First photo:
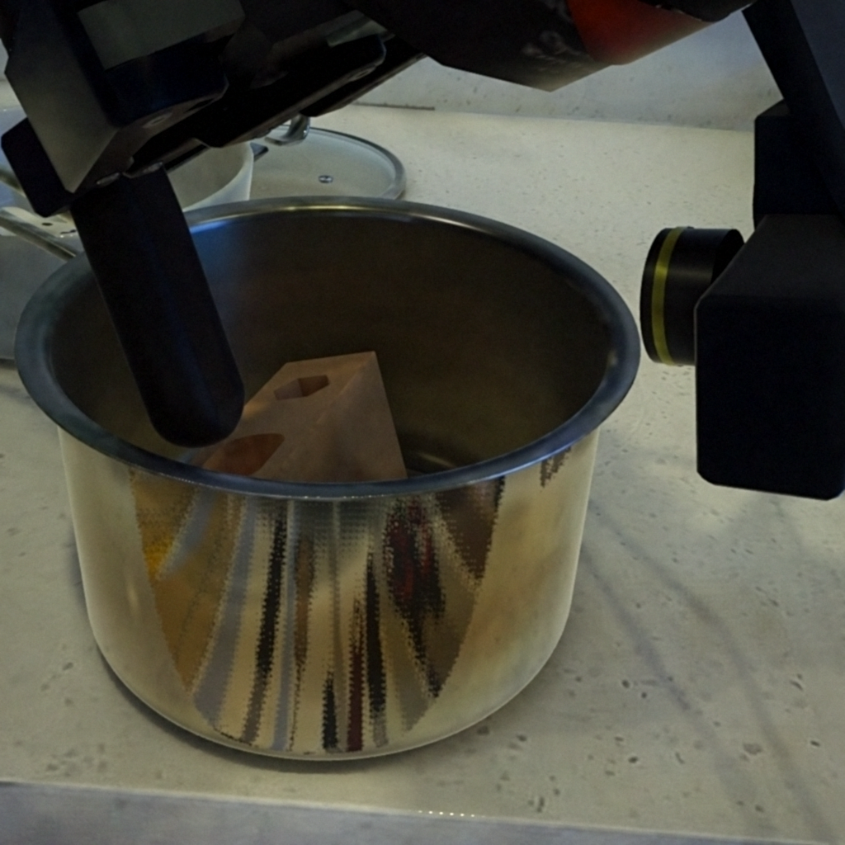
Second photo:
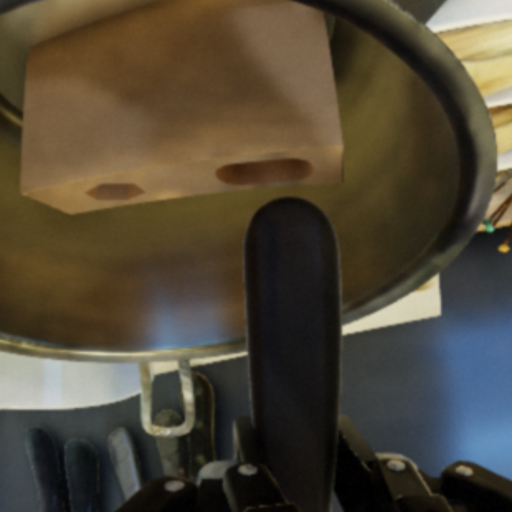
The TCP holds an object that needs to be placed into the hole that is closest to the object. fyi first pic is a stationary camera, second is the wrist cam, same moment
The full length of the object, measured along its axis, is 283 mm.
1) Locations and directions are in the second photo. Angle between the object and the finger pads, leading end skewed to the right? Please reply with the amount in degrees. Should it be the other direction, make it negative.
-1

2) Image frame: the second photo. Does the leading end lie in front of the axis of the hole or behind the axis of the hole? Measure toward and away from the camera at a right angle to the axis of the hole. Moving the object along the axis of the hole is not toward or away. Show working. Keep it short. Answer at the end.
The second photo: leading end at (287, 197), hole at (264, 172)
The first photo: leading end at (213, 442), hole at (239, 457)
Let g be the gap along the axis, d the offset away from the second photo's camera, and s the offset to the right in the second photo
s ≈ 6.6 mm
In the second photo it looks 8.2 mm out along the axis: 0.94 g + 0.33 d - 0.01 s = 8.2
In the first photo it looks -5.5 mm across the axis (right is positive): -0.8 d - 0.6 s = -5.5
Solving: g = 8.1 mm, d = 1.9 mm
So: Behind

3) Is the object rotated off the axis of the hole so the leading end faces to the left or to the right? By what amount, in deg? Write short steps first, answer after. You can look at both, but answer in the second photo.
Leading end at (287, 197)
50 mm back along its center line: (295, 356)
If it were straight, that would be at (296, 356)
The difference has a component of 0.9 px to the left
At about 3.22 px/mm, that's 0.9 / 3.22 = 0.3 mm
Its rear end leans asin(0.3 / 50) = 0° that way
So: 0 degrees

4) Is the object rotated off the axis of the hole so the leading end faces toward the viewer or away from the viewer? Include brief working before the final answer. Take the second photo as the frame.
If it were straight, the object would be seen about 73° from end-on
It's seen about 78° from end-on
Its rear end leans 78 - 73 = 5° away from the viewer, so its leading end points toward the viewer
So: Toward

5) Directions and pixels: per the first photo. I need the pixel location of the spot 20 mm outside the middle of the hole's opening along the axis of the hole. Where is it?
(219, 392)

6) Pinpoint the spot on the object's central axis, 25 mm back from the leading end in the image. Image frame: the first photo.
(180, 359)

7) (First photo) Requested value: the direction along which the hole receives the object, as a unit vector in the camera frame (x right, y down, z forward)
[0.22, 0.90, 0.37]

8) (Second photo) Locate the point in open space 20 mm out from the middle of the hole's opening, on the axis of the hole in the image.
(268, 233)

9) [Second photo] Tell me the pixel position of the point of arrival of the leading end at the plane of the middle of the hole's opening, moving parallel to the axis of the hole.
(286, 173)

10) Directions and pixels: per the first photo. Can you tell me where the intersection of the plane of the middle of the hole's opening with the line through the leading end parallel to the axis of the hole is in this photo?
(222, 468)
